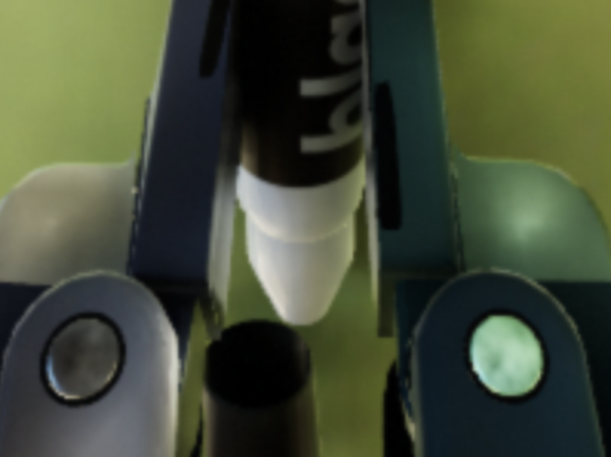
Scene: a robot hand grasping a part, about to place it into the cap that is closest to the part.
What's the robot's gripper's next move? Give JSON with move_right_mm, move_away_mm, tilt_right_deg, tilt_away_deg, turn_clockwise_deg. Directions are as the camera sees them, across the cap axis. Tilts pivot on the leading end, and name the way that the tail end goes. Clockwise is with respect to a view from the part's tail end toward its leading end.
{"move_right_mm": -6.3, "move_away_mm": -5.4, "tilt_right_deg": 1, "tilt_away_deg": 11, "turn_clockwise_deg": 0}

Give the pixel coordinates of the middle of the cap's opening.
(256, 362)

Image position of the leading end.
(301, 299)

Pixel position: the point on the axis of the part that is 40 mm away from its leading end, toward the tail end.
(297, 62)

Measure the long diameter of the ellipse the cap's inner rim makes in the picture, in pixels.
108 px

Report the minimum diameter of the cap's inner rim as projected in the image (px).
88 px

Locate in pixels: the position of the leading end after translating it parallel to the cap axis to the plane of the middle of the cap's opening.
(301, 331)

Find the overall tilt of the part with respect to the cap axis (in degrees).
11°
